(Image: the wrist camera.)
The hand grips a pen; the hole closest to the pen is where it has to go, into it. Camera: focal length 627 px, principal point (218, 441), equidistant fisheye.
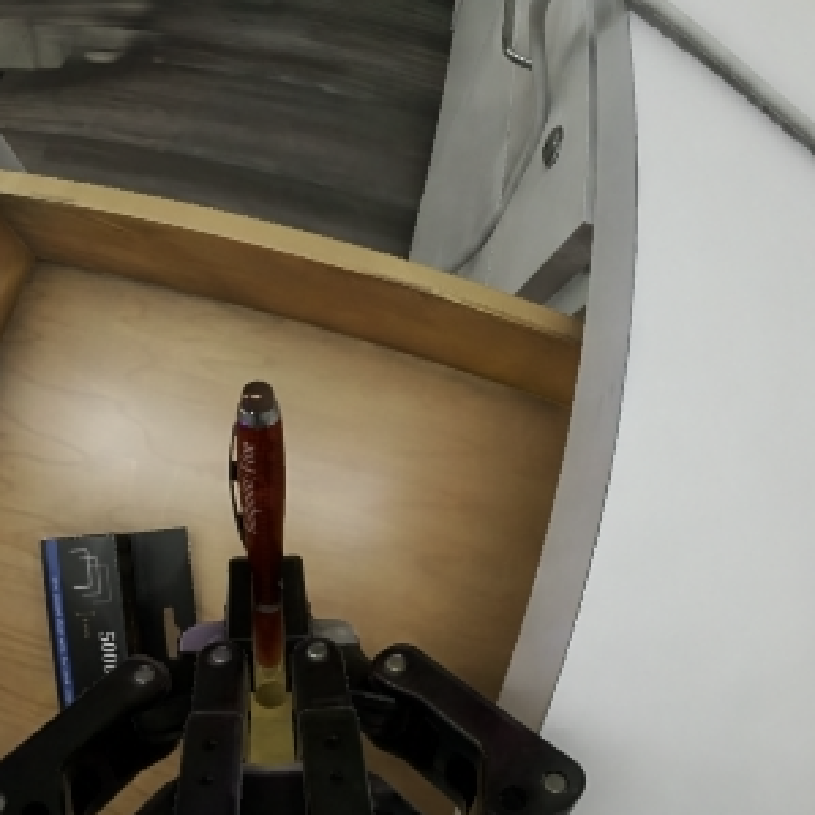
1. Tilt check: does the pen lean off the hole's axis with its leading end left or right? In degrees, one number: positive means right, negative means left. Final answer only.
-1
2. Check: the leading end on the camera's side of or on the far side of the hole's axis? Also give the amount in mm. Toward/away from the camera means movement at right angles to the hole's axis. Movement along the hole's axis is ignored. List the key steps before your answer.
Leading end at (269, 676), hole at (271, 694)
Gap along the axis ≈ 8.9 mm
Pushed straight in, it lands at (270, 691)
Its miss has a component of 3.8 px away from the camera
Scale that way ≈ 1.88 px/mm
Offset = 3.8 / 1.88 = 2.0 mm
Answer: far side, 2.0 mm
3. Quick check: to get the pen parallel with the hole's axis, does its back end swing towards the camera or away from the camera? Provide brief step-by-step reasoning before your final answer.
Leading end at (269, 676)
50 mm back along its center line: (267, 602)
If it were straight, that would be at (263, 577)
The difference has a component of 22.6 px towards the camera
At about 1.92 px/mm, that's 22.6 / 1.92 = 11.8 mm
Its back end leans asin(11.8 / 50) = 14° that way, so its leading end points away from the camera
Answer: away
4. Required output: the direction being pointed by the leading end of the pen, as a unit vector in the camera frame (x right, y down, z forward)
[0.08, 0.77, 0.64]
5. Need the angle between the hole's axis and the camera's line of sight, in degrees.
41°
